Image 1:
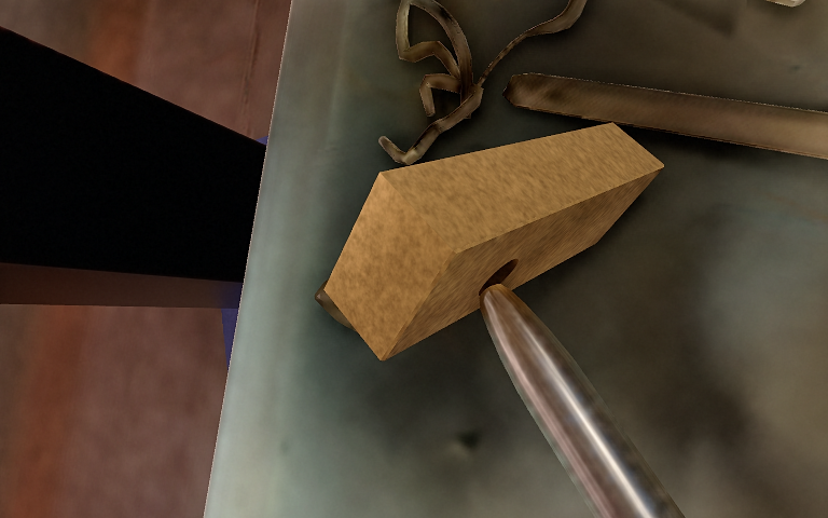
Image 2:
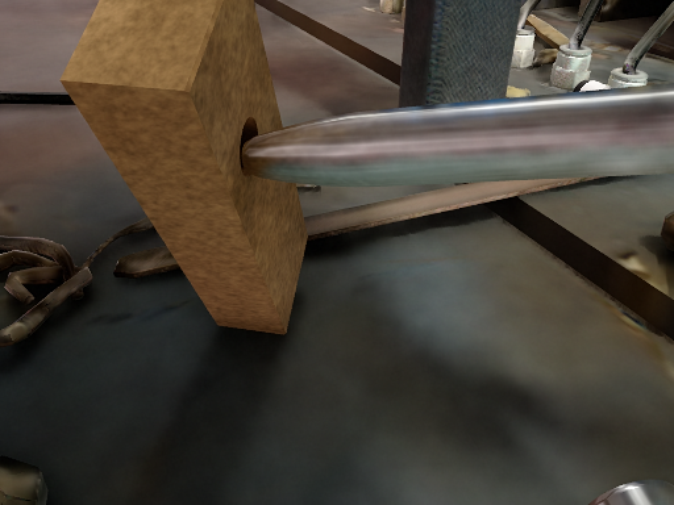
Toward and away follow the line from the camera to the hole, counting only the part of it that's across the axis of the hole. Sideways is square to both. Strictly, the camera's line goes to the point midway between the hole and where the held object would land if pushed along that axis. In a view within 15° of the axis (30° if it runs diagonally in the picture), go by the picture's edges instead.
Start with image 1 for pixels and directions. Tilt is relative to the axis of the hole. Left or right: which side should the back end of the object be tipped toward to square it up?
Right

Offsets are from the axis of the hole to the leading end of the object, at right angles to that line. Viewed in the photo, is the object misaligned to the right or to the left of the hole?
Left

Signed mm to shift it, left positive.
-4 mm

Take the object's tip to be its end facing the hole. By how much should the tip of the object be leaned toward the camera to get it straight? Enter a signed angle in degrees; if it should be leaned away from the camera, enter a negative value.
11.2°

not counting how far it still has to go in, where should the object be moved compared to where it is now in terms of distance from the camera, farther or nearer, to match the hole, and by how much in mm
nearer, 1 mm

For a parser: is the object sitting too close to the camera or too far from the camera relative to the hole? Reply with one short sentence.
It is too far from the camera.

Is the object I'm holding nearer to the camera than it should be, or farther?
It's farther than it should be.
